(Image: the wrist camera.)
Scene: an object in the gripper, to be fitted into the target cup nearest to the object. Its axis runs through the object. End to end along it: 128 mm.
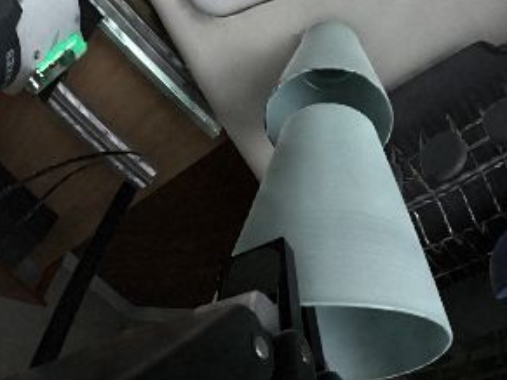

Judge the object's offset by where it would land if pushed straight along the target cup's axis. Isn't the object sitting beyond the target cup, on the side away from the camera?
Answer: No

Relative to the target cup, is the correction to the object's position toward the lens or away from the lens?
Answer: Away from the lens

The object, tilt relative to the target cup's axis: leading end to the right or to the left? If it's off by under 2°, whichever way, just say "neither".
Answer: neither

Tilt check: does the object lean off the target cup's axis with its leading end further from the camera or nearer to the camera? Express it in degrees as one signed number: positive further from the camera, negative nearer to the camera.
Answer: +1

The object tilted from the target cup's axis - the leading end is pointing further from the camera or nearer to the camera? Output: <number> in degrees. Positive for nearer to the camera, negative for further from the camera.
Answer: -1

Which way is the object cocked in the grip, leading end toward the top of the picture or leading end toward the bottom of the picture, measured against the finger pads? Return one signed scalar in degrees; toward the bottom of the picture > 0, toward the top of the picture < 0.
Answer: -8
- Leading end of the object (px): (328, 140)
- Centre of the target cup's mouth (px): (328, 124)
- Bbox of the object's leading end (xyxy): [282, 101, 375, 174]
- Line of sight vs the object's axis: 38°
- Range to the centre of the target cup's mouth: 25.1 cm
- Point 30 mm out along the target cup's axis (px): (327, 153)
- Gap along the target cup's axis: 31.4 mm
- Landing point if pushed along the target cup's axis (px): (329, 111)
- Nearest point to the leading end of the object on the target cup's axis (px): (327, 154)
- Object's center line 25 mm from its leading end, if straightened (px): (327, 169)
